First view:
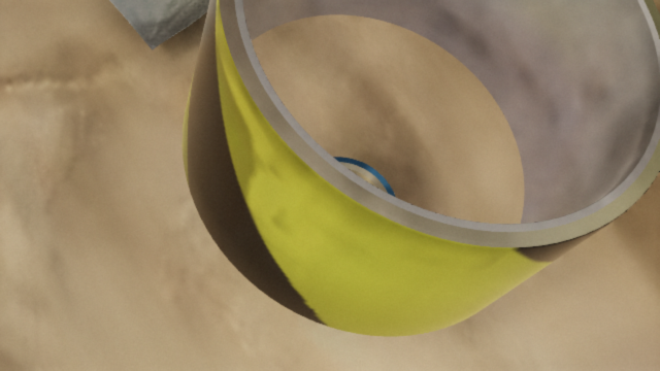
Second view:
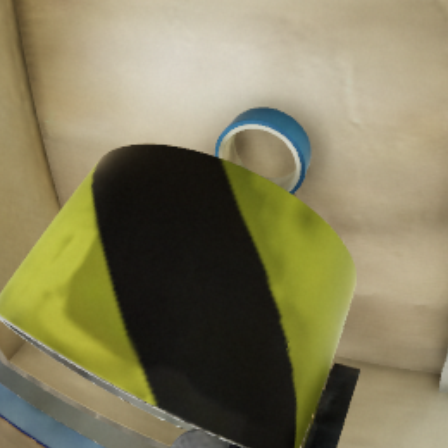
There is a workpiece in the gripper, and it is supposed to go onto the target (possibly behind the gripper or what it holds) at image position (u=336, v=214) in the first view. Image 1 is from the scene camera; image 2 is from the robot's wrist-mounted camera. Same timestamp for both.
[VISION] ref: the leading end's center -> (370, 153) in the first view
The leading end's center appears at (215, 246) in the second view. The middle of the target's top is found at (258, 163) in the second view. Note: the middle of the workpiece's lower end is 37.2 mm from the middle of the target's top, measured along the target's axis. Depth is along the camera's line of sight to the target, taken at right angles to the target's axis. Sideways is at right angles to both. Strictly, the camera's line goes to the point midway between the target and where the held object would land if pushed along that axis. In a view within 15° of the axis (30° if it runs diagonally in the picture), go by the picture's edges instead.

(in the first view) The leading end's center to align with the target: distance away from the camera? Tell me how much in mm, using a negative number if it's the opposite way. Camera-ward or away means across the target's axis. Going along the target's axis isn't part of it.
-3.6
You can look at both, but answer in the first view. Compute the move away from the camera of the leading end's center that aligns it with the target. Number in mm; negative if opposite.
-3.6
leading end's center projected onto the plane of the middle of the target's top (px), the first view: (364, 204)
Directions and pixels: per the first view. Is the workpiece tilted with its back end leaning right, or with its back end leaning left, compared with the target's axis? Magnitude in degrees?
right, 15°
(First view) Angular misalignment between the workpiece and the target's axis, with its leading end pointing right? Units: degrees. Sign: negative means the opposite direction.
-15
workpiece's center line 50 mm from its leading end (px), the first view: (457, 25)
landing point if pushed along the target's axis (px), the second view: (254, 181)
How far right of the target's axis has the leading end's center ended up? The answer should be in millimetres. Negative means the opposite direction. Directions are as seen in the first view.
7.4
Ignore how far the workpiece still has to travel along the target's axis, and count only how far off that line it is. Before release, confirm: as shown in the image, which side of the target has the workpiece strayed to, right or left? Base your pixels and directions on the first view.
Right
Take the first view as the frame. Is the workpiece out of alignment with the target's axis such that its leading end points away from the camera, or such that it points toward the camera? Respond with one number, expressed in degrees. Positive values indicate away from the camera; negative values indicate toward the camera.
-7
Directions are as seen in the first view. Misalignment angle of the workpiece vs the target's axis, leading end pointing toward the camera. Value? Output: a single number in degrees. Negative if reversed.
7
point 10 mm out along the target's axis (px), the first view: (336, 203)
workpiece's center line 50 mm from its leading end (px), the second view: (137, 394)
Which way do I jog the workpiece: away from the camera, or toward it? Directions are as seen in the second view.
toward
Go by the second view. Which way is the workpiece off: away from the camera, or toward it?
away
